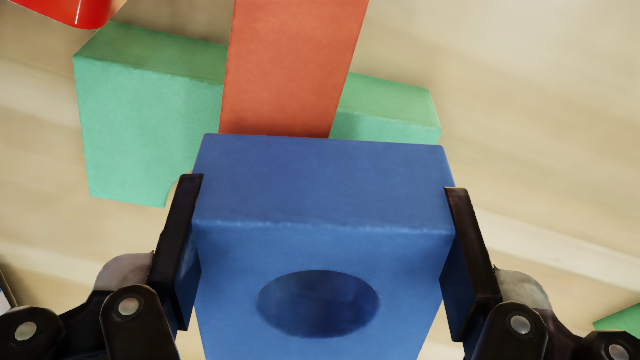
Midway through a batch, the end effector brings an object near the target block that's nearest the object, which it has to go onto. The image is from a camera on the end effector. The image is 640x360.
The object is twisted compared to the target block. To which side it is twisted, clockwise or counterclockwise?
Counterclockwise
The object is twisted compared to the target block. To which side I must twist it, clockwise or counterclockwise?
Clockwise
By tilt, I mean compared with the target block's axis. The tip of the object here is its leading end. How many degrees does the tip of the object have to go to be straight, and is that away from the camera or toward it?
3°, away from the camera
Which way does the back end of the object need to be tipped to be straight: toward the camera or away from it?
The back end needs to be tipped toward the camera.
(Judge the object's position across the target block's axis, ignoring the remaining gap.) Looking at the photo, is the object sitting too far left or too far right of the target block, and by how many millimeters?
Too far right, 21.3 mm
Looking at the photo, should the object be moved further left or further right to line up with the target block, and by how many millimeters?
Further left, 21.3 mm
